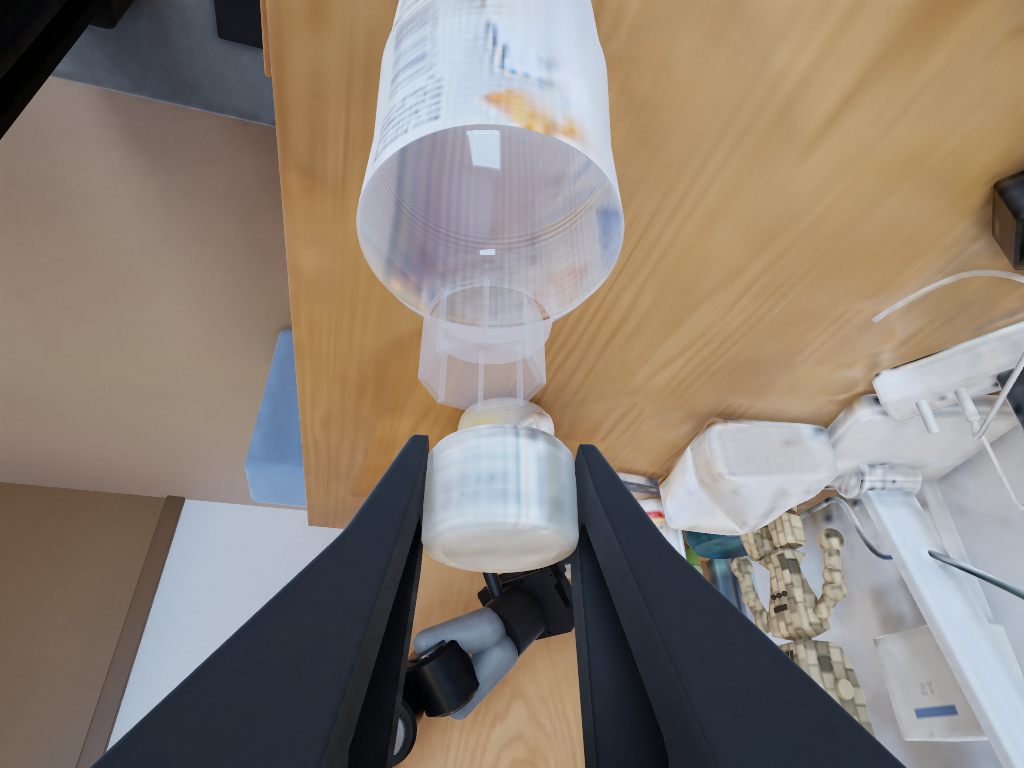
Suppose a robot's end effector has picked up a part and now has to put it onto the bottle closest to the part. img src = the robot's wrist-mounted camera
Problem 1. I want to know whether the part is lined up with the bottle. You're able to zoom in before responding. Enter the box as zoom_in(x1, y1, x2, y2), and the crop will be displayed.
zoom_in(320, 270, 630, 580)
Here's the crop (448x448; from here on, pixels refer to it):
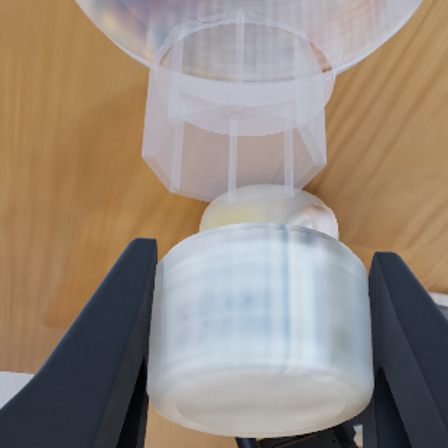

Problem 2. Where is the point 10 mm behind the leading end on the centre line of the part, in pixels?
[260, 336]

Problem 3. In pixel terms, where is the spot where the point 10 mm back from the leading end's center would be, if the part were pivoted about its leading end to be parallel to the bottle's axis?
[259, 337]

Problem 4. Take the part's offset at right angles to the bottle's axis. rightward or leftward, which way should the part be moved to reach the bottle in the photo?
leftward

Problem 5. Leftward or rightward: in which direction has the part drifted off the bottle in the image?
Rightward

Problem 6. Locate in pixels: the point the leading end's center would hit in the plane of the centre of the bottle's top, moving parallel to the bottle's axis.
[260, 214]

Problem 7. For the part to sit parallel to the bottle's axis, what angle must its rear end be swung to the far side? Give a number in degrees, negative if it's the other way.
1

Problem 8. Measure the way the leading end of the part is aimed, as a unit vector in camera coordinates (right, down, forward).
[-0.02, -0.82, 0.57]

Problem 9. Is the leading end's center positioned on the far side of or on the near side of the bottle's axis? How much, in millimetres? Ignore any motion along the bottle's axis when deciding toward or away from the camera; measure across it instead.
14 mm to the far side

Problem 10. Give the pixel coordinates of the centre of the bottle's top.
[234, 160]

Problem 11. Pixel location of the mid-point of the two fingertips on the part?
[262, 275]

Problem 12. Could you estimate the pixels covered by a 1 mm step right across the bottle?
7.7

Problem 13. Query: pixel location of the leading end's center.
[260, 269]

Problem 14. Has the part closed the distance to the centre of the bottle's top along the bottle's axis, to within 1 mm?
no
